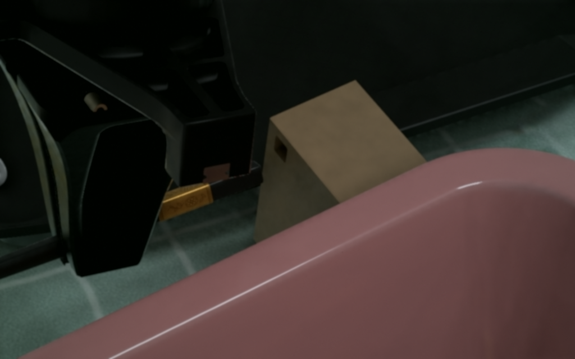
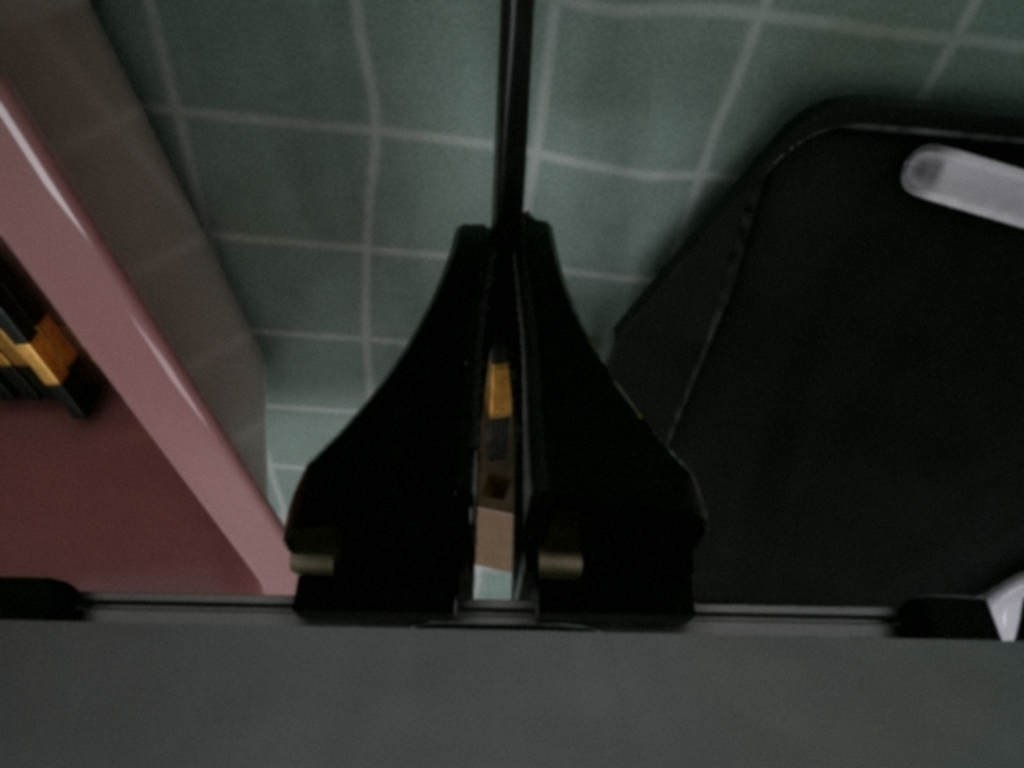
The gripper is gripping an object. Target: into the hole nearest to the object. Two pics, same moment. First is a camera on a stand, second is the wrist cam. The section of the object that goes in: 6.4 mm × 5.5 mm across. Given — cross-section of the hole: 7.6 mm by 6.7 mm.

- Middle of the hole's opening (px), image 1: [280, 149]
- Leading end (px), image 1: [259, 171]
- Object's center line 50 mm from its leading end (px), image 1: [113, 226]
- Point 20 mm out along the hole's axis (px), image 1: [227, 173]
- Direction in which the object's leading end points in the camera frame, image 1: [0.89, -0.34, 0.31]
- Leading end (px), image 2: [495, 453]
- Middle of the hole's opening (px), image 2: [496, 486]
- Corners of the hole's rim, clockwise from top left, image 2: [488, 473], [512, 477], [504, 500], [480, 496]
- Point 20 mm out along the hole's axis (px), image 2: [488, 440]
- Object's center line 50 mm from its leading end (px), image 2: [502, 306]
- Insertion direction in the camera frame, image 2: [0.08, 0.68, 0.73]
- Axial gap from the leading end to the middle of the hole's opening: 8.0 mm
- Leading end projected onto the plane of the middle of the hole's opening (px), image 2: [498, 470]
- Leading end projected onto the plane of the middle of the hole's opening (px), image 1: [280, 161]

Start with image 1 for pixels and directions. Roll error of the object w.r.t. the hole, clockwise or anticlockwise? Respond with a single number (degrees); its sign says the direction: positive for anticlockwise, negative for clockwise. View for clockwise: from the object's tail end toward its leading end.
29

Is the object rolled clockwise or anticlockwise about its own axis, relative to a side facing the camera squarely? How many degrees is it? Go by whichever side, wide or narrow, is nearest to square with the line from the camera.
Clockwise, 27°

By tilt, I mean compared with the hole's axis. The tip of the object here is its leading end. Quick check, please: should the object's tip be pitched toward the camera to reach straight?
No

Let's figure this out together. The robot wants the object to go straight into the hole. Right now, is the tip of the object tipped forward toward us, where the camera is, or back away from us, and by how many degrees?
Forward toward us, 6 degrees.

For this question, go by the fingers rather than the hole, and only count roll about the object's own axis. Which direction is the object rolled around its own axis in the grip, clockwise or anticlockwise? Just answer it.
Anticlockwise

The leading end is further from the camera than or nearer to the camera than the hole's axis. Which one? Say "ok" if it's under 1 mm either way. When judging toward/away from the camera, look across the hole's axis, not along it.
Further

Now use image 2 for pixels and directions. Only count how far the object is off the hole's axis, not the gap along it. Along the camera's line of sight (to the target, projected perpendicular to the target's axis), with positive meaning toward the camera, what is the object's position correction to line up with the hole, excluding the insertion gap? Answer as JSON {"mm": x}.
{"mm": 5.1}

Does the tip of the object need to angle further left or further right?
Further right
